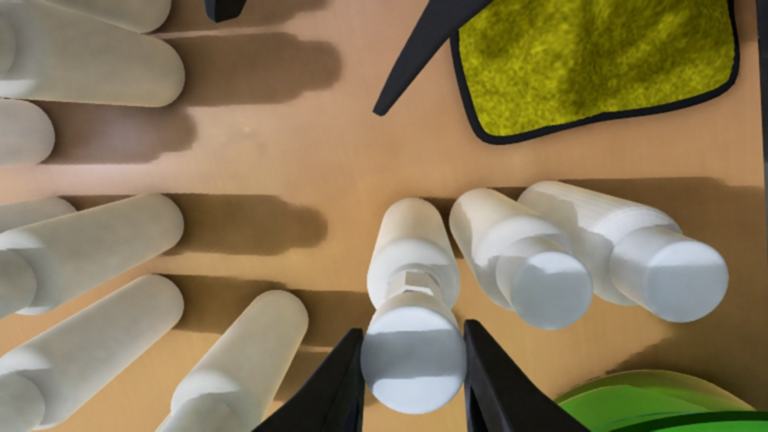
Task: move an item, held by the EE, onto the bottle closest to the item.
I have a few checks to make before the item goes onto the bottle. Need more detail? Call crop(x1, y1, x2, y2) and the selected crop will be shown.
crop(320, 202, 550, 432)
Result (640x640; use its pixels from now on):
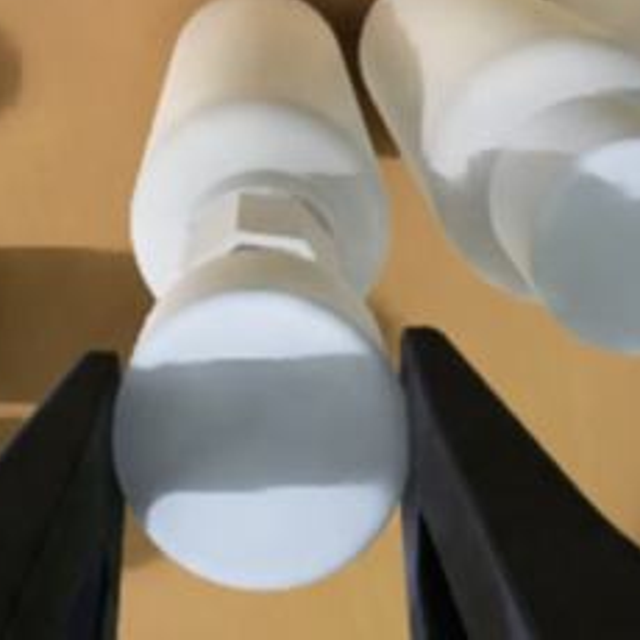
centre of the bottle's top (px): [261, 311]
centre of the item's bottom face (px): [260, 376]
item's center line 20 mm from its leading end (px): [260, 432]
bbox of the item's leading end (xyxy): [135, 249, 388, 503]
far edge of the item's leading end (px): [263, 504]
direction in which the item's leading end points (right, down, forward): [0.07, 0.03, 1.00]
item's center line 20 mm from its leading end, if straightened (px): [262, 485]
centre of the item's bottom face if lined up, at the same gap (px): [262, 404]
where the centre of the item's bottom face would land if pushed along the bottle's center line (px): [259, 286]
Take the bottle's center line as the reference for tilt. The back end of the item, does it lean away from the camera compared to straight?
No
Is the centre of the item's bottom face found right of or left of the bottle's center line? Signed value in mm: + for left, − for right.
0.1
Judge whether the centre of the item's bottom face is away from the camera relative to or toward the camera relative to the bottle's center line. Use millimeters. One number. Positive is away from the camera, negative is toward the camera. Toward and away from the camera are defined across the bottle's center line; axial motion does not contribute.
-3.0
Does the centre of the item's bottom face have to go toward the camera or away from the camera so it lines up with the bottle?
away
